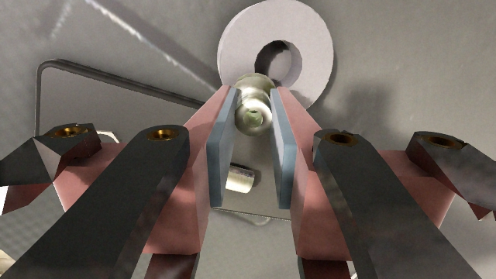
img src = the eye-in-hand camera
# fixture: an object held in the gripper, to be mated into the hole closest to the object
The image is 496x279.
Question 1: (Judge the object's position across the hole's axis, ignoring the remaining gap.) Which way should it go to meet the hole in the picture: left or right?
Right
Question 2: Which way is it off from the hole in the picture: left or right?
Left
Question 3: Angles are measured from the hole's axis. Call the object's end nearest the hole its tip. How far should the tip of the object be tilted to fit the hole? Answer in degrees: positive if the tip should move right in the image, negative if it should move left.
-11.4°
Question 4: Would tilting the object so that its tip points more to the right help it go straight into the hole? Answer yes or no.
no
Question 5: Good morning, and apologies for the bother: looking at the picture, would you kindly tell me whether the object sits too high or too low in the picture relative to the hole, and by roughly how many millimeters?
Too low, by 13.8 mm
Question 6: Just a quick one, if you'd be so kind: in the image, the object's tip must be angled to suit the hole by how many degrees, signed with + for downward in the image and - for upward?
+3.6°
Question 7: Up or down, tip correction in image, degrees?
Down 3.6°
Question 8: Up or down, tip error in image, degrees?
Up 3.6°
